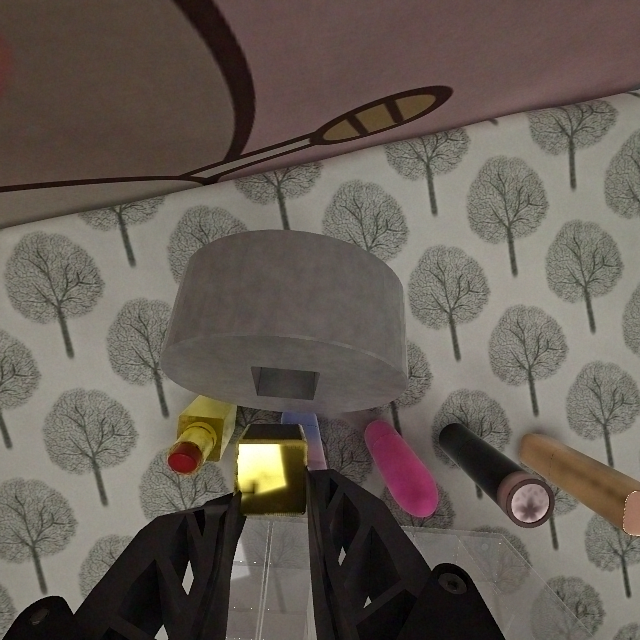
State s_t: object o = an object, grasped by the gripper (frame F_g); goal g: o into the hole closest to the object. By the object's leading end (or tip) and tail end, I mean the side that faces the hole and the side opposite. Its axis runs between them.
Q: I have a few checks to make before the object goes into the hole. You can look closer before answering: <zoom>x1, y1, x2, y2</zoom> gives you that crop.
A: <zoom>200, 310, 380, 490</zoom>
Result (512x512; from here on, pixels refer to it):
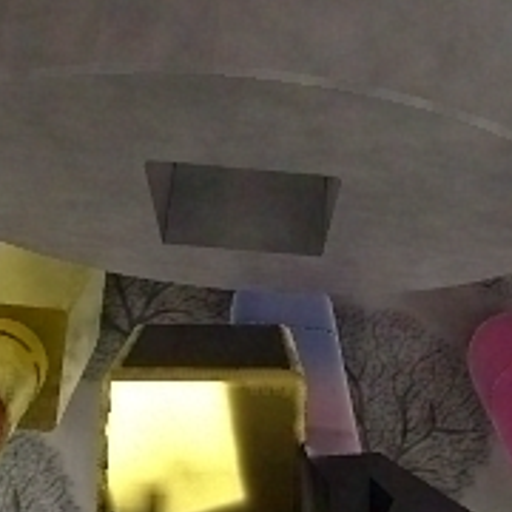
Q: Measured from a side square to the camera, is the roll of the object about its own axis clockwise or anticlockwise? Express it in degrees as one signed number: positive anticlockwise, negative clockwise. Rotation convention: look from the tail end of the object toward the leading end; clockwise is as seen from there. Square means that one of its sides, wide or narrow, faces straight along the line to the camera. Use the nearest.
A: 1
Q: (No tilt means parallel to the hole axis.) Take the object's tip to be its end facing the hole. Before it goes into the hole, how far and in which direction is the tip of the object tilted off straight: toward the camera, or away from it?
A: 19° toward the camera
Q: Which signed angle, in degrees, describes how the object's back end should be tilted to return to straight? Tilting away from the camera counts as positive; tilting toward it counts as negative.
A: -19°
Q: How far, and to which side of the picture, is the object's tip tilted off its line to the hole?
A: 4° to the left
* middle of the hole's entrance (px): (242,213)
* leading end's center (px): (209,343)
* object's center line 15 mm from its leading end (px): (204,475)
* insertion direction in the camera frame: [0.06, -0.89, 0.46]
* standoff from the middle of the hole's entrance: 0.016 m
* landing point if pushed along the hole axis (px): (225,212)
